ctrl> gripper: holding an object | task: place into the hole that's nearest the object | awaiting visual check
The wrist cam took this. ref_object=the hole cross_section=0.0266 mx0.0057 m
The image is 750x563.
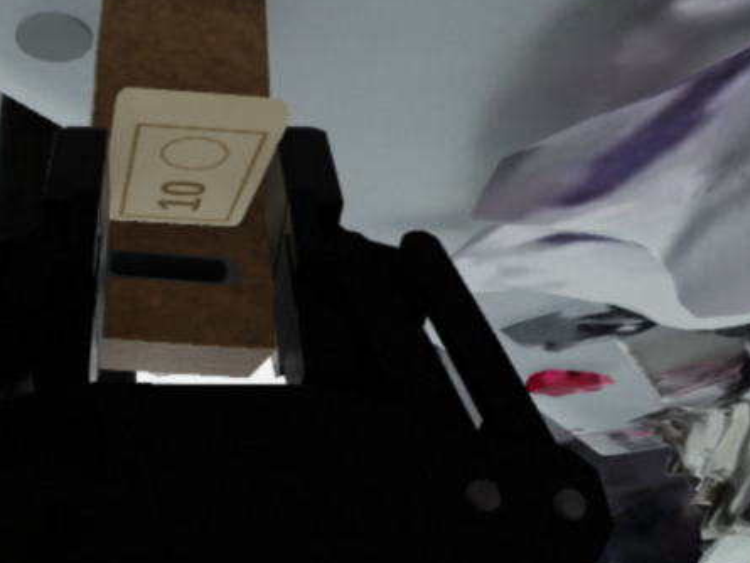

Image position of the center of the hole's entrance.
(168,267)

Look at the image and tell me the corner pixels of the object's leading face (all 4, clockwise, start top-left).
(101,198), (238,206), (239,229), (101,222)

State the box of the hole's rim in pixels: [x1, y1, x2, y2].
[110, 251, 226, 282]

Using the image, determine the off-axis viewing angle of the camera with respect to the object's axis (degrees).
26.8°

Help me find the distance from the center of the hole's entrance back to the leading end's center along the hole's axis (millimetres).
37.5 mm

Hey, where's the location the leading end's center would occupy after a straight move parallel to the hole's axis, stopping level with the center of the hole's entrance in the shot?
(146,283)

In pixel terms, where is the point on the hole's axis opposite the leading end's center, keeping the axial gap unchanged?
(198,195)

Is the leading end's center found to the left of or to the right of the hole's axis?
left

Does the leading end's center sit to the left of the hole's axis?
yes

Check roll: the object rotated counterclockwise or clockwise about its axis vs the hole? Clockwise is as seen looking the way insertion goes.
counterclockwise

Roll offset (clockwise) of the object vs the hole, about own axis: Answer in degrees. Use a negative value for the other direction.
-1.6

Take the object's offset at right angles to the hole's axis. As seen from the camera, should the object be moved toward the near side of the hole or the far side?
far

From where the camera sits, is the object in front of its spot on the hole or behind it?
in front
